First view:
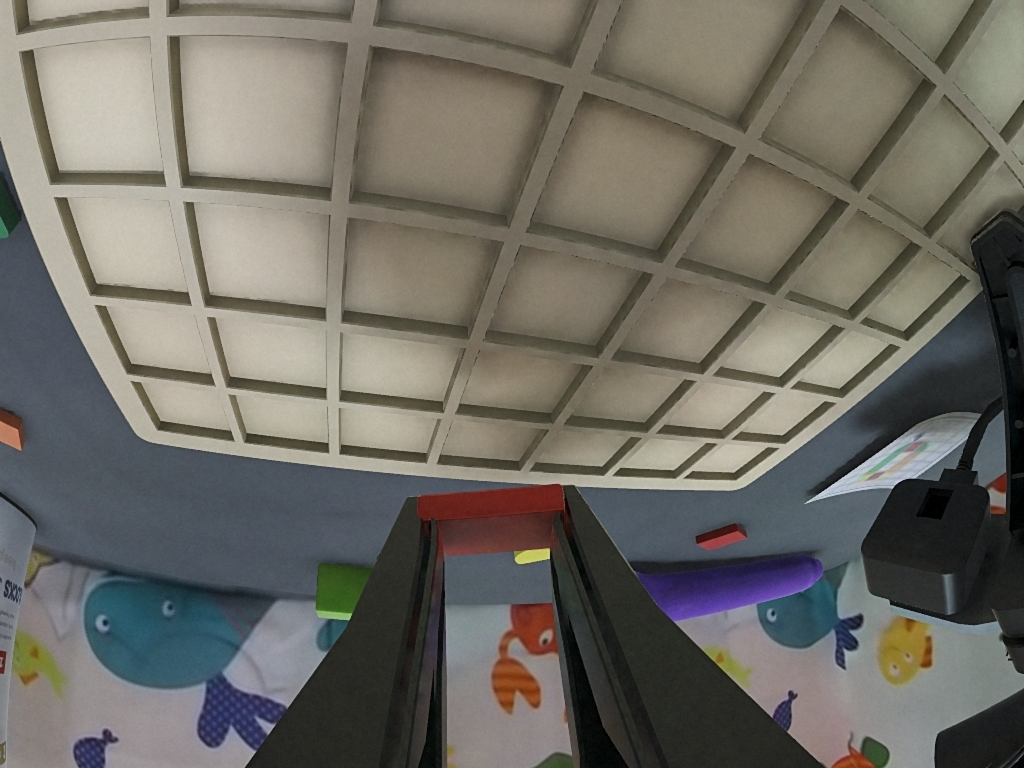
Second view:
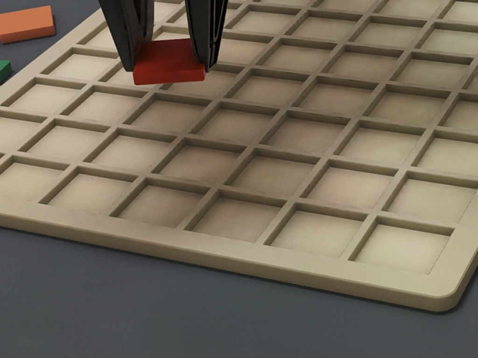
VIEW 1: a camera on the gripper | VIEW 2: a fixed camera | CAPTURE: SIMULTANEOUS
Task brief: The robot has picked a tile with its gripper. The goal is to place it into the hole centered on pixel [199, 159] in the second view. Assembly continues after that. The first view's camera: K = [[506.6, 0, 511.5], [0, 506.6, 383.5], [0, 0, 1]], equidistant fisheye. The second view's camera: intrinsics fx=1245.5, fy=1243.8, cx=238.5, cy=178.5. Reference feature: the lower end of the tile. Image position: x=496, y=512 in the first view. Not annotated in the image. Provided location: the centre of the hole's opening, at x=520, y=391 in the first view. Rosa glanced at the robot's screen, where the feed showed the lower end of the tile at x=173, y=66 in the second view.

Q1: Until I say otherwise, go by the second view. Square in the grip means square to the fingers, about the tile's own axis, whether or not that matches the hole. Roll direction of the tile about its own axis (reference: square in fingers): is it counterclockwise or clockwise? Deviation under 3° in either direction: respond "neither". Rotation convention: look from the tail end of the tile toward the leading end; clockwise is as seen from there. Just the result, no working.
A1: counterclockwise
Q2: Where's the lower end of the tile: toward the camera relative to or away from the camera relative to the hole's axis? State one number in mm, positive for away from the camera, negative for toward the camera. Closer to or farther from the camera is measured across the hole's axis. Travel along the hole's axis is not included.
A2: 10.6
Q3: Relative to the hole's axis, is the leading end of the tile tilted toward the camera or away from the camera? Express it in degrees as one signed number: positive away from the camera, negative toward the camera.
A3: 1
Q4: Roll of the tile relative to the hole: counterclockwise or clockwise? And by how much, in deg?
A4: counterclockwise, 22°
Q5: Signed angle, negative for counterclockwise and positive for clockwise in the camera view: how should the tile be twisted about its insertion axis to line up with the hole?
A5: 22°
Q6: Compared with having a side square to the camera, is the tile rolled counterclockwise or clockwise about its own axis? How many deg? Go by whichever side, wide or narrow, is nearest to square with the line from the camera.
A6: clockwise, 11°
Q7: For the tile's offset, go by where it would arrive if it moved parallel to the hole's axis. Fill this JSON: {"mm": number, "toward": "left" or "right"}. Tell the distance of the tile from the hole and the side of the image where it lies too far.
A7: {"mm": 4.3, "toward": "left"}
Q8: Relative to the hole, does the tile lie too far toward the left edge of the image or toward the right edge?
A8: It lies too far toward the left edge.
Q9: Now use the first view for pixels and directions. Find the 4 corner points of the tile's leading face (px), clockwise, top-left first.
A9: x=415, y=494, x=562, y=482, x=562, y=525, x=446, y=534
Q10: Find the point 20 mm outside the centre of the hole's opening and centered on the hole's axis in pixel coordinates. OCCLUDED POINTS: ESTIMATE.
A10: x=526, y=466
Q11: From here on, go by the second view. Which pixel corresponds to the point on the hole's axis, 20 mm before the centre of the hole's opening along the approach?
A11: x=192, y=111
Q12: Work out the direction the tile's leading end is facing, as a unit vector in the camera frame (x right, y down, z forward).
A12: [0.11, 0.83, 0.54]
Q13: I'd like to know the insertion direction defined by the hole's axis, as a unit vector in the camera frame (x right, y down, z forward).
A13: [0.11, 0.85, 0.52]
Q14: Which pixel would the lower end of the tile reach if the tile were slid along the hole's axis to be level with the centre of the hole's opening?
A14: x=185, y=147
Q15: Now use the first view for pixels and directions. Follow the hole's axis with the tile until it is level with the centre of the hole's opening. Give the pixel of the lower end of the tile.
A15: x=490, y=370
